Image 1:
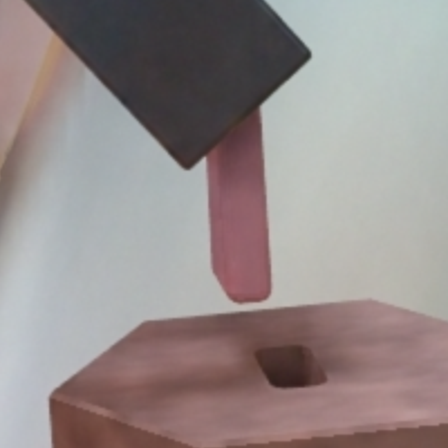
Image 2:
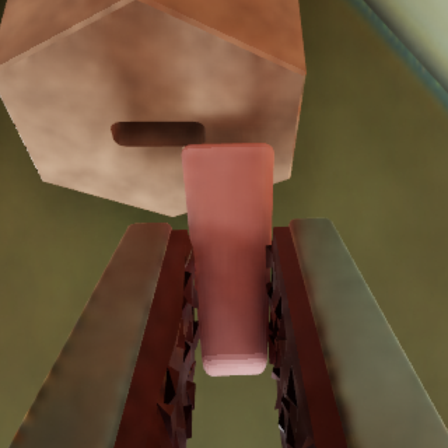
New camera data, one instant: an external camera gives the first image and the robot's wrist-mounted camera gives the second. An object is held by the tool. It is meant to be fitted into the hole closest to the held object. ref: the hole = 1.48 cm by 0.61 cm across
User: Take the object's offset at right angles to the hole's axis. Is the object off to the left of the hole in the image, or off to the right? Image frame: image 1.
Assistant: It's off to the left.
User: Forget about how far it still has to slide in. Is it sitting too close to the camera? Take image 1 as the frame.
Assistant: No
